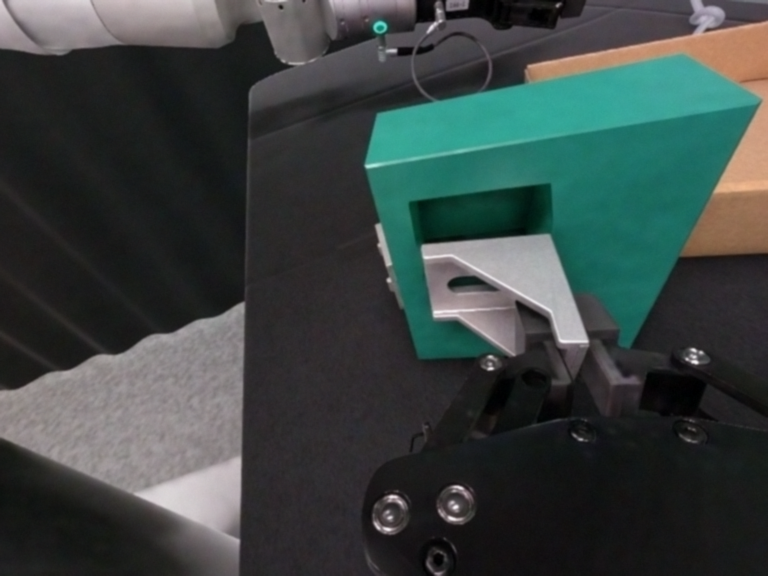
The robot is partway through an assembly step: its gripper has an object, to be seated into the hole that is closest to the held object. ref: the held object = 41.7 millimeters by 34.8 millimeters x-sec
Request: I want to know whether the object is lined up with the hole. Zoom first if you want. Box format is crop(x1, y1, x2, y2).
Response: crop(360, 110, 600, 350)
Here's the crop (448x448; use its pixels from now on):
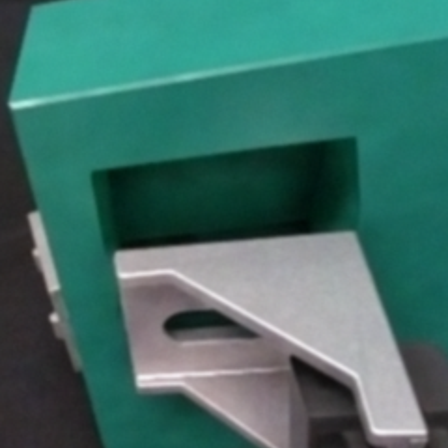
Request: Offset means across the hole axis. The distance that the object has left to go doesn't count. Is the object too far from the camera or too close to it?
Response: Too far from the camera, by 14 mm.
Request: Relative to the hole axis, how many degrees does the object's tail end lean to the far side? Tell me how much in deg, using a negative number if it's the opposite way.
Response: 1
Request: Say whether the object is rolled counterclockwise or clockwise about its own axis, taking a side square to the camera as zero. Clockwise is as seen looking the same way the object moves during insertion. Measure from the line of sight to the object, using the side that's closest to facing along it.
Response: clockwise
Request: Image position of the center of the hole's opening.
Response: [226, 241]
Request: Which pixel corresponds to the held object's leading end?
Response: [232, 299]
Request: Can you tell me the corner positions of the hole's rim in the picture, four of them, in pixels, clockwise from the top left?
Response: [88, 171], [373, 131], [345, 301], [118, 321]
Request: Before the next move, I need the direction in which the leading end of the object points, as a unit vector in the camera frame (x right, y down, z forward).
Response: [0.08, -0.76, 0.65]
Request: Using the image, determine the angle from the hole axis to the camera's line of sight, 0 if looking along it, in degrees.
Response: 41
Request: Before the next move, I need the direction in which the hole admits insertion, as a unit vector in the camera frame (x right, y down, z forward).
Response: [0.08, -0.74, 0.67]
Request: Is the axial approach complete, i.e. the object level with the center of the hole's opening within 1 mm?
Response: yes
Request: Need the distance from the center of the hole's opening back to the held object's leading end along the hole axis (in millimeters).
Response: 1
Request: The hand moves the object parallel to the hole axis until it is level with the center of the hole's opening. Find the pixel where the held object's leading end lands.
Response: [232, 296]
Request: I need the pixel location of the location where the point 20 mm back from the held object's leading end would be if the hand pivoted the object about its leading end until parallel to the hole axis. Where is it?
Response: [245, 383]
